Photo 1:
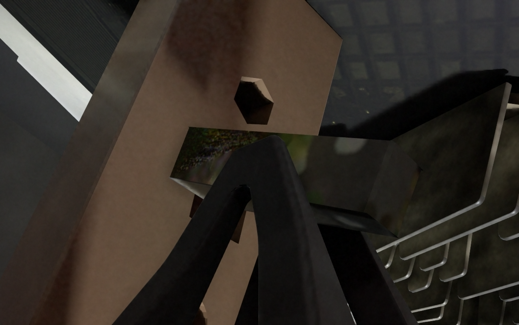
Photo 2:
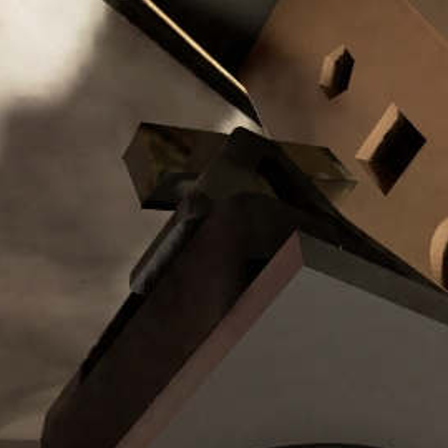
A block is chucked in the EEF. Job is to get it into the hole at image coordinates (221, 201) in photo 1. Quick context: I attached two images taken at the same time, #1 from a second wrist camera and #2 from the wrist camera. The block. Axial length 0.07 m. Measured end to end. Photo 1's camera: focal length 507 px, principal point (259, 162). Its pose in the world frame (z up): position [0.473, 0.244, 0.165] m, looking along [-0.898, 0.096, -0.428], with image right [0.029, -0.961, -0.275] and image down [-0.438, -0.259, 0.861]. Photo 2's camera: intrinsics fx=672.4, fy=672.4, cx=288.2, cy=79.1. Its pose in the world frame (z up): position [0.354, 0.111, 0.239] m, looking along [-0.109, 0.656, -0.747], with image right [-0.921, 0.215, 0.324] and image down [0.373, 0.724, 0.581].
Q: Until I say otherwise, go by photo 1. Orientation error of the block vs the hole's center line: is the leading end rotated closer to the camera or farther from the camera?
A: farther
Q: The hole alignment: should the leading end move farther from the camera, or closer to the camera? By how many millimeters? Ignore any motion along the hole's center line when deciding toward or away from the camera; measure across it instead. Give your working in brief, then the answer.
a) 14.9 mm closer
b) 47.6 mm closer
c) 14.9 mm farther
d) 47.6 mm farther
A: Photo 1: leading end at (199, 166), hole at (221, 201)
Photo 2: leading end at (328, 186), hole at (388, 149)
Let g be the gap along the axis, d the offset away from photo 1's camera, and s the offset downward in photo 1
s ≈ -12.4 mm
In photo 1 it looks -5.2 mm out along the axis: 0.63 g + 0.78 d + 0.04 s = -5.2
In photo 2 it looks 15.5 mm across the axis (down is positive): -1.0 d - 0.05 s = 15.5
Solving: g = 11.0 mm, d = -14.9 mm
Final answer: c
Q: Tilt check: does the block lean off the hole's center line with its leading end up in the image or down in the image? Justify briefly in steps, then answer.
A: Leading end at (199, 166)
50 mm back along its center line: (323, 180)
If it were straight, that would be at (325, 138)
The difference has a component of 41.2 px down in the image
At about 4.24 px/mm, that's 41.2 / 4.24 = 9.7 mm
Its rear end leans asin(9.7 / 50) = 11° that way, so its leading end points up in the image
Final answer: up
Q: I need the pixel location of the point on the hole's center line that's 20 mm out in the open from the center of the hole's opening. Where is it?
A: (261, 196)
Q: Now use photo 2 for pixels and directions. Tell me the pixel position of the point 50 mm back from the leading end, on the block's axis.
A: (202, 173)
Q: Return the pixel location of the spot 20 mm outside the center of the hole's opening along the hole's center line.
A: (338, 137)
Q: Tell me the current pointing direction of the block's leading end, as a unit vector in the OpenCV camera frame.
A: [0.70, 0.18, 0.69]
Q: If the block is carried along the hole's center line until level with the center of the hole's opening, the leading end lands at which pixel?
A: (354, 190)
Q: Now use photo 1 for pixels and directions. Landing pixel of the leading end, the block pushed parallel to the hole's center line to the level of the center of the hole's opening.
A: (179, 171)
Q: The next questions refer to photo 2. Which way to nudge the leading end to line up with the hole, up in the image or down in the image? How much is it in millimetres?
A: up, 14.9 mm
